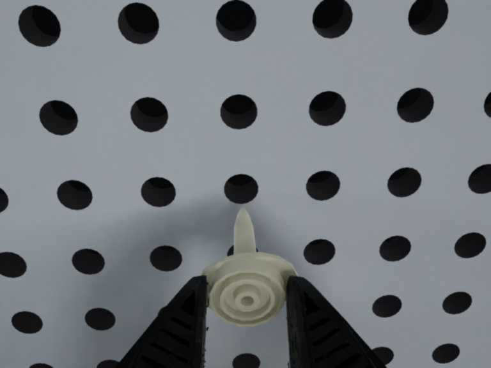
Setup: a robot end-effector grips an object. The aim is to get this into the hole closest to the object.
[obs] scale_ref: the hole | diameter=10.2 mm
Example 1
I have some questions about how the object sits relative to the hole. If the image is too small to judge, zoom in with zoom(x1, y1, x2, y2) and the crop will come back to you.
zoom(170, 120, 310, 260)
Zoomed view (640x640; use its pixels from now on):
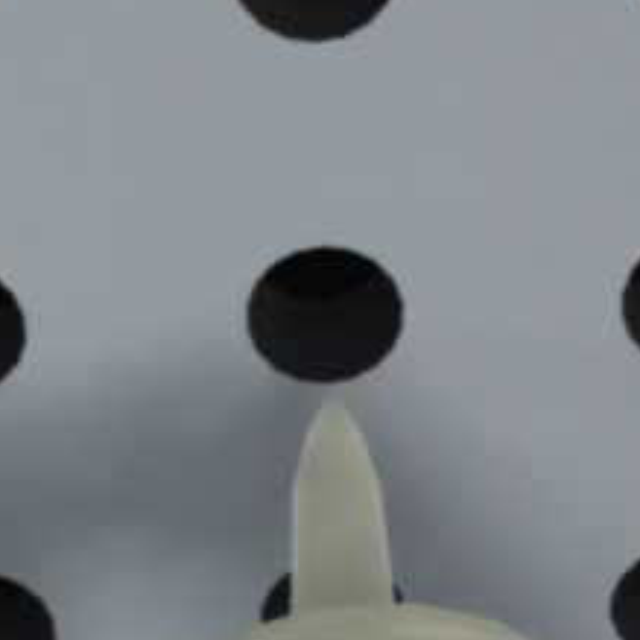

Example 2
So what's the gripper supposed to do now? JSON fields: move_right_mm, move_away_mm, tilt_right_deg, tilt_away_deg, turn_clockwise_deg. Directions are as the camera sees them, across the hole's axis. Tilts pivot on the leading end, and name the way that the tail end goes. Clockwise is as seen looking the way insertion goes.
{"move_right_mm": -0.1, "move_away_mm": -0.2, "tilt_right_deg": 1, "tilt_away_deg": -1, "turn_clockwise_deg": 0}
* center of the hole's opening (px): [324, 315]
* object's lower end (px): [331, 391]
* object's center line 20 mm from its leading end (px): [341, 590]
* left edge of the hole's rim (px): [245, 321]
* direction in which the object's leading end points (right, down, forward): [-0.03, -0.51, 0.86]
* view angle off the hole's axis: 30 degrees
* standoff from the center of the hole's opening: 9.0 mm
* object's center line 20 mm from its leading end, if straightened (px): [345, 583]
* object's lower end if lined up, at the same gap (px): [329, 388]
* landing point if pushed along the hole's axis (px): [326, 319]
